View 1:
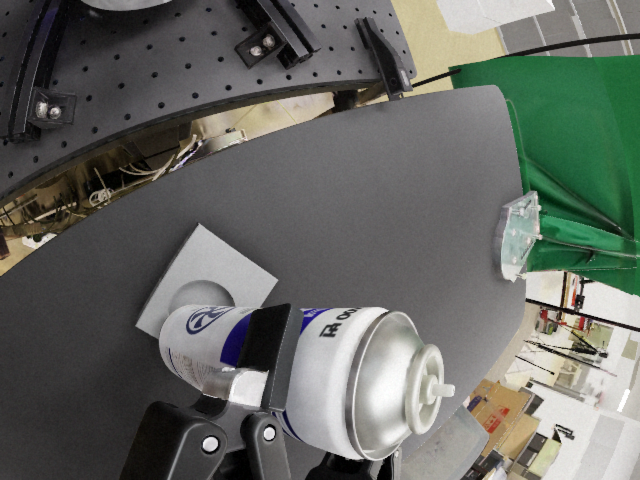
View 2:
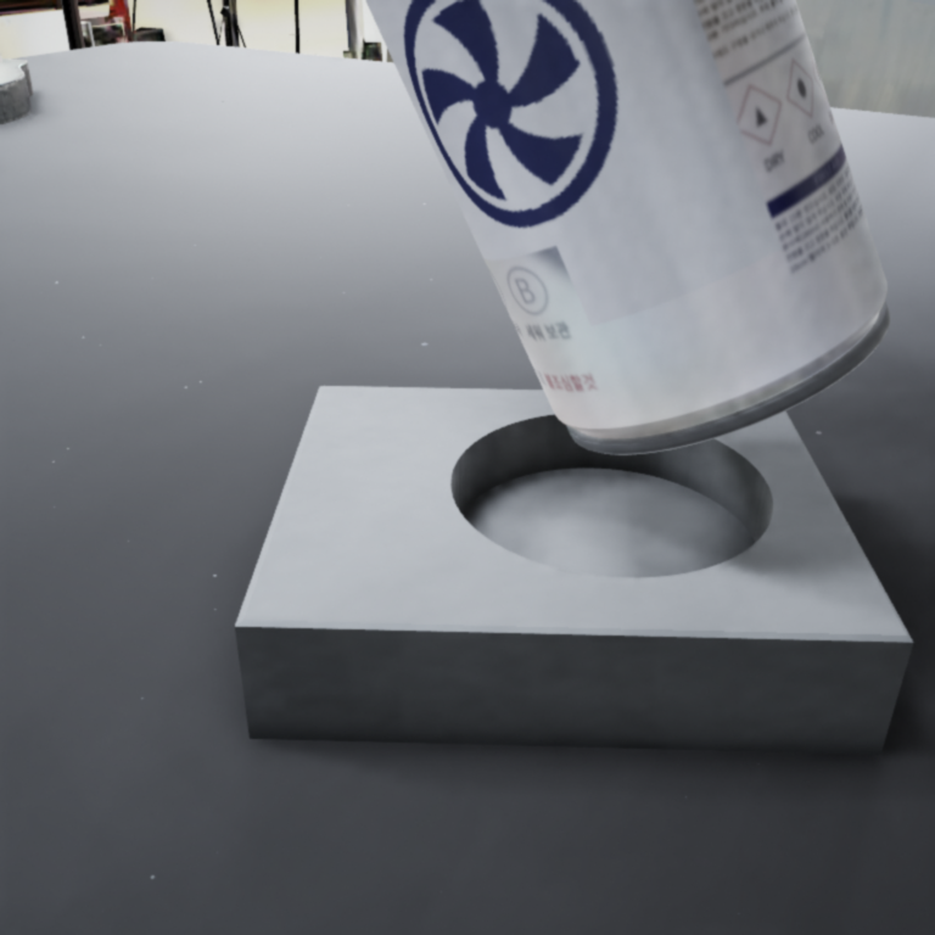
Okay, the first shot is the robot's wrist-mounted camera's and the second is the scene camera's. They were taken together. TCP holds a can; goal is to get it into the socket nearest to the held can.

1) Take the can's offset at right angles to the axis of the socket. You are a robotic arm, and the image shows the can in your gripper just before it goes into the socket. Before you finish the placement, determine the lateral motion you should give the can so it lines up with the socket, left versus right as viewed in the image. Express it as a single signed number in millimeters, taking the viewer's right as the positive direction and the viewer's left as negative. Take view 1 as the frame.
+13.3 mm
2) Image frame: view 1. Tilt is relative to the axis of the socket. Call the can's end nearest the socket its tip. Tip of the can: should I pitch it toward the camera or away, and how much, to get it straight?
Toward, 15°
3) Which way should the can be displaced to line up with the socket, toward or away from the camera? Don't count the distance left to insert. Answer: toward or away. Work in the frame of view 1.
toward
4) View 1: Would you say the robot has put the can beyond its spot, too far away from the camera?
Yes
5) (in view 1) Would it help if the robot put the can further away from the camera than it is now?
No
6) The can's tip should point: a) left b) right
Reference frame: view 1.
b
